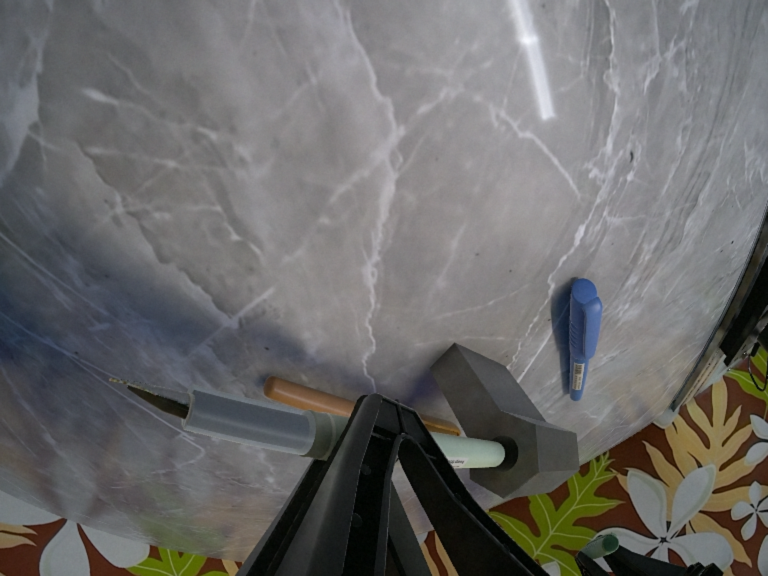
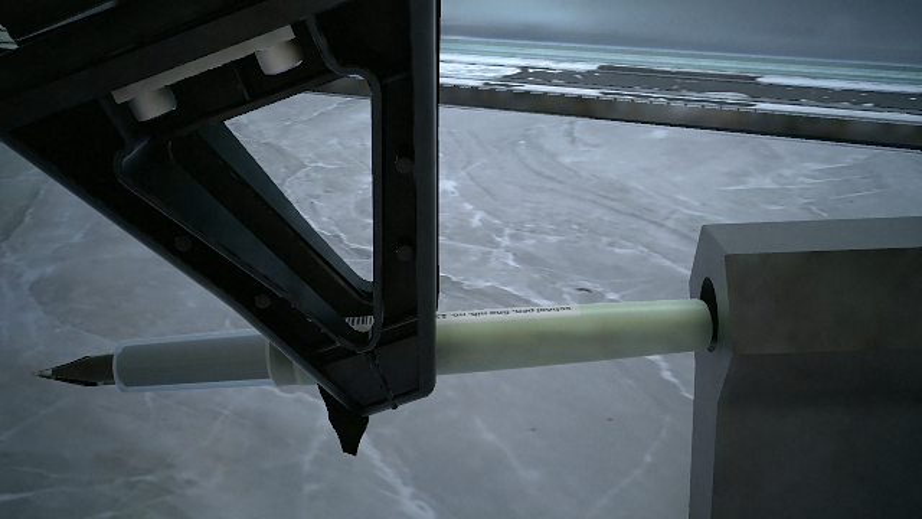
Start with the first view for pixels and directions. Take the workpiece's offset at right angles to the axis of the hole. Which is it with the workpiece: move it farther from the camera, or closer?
Move it closer to the camera, 2 mm.
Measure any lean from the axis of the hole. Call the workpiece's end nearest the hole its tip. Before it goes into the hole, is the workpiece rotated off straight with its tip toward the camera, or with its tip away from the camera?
It's rotated with its tip toward the camera.
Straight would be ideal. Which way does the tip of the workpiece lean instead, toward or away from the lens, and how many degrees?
Toward the lens, 3°
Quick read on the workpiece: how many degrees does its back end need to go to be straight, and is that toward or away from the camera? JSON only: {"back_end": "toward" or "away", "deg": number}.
{"back_end": "toward", "deg": 3}
